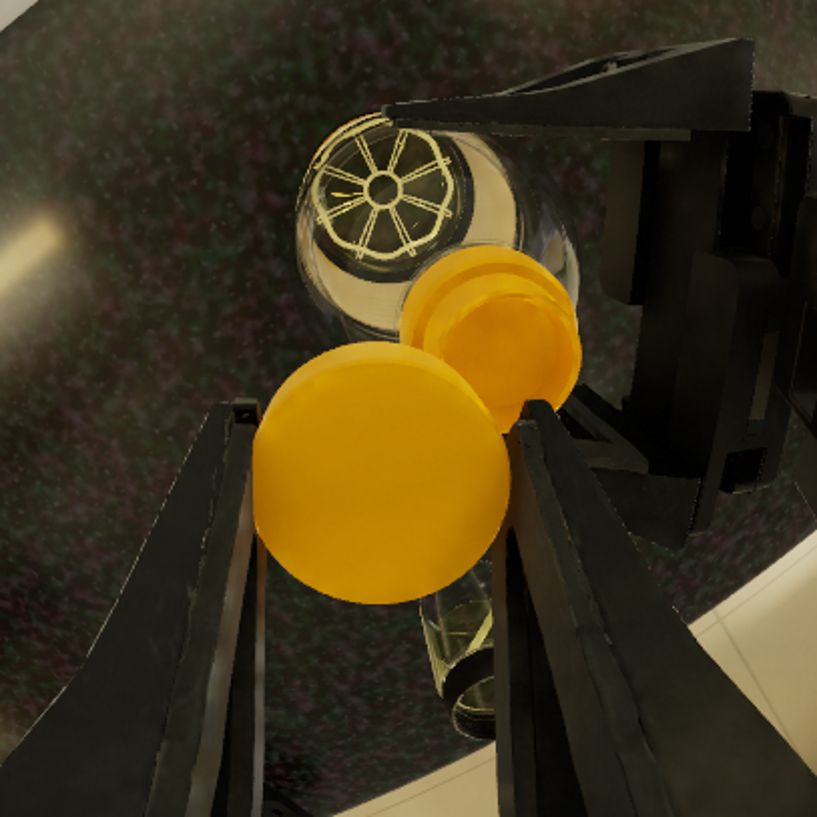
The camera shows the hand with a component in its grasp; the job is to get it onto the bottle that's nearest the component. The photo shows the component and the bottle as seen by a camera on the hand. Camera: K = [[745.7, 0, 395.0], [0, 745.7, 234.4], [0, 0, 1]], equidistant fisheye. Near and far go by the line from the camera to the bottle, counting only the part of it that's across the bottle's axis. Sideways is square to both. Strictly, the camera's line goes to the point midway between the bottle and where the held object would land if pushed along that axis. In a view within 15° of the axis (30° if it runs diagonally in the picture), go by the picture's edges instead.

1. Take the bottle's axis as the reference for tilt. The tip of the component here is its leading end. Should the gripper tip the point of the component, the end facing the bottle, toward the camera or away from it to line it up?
Toward the camera

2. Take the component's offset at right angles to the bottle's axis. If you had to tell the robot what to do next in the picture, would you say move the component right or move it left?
I'd say move it right.
